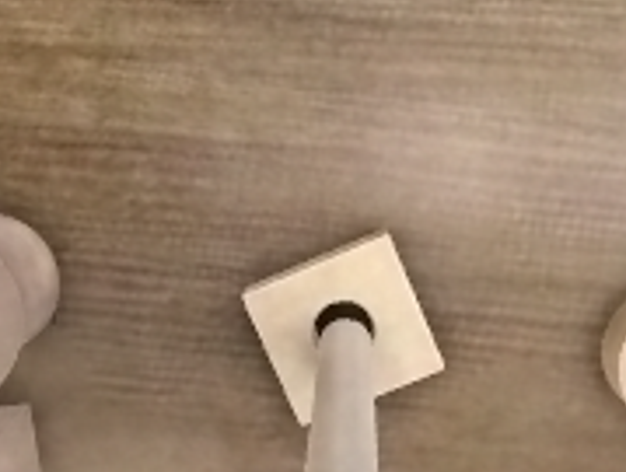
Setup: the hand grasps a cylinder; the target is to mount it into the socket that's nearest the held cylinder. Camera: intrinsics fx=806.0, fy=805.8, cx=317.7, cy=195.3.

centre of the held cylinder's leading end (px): (345, 343)
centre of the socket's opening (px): (343, 330)
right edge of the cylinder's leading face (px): (371, 343)
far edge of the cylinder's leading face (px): (346, 367)
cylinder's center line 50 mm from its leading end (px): (345, 429)
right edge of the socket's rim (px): (374, 330)
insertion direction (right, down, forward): [0.02, -0.14, 0.99]
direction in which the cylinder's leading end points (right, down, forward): [0.03, -0.21, 0.98]
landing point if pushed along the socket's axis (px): (345, 342)

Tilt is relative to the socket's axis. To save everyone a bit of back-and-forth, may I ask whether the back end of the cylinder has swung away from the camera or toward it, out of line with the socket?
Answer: Away

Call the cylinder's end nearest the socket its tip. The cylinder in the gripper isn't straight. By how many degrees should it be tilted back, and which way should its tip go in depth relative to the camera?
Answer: 3.8°, tip away from the camera

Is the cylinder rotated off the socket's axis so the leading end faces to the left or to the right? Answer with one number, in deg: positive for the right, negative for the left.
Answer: 0.7

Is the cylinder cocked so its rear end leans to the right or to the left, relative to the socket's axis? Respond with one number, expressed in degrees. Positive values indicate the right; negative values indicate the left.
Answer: -0.7

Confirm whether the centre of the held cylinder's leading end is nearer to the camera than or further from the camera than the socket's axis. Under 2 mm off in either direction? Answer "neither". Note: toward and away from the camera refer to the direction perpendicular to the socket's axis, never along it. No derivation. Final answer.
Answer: further

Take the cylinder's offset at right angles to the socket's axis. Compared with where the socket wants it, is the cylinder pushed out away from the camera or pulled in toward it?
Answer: Pushed out
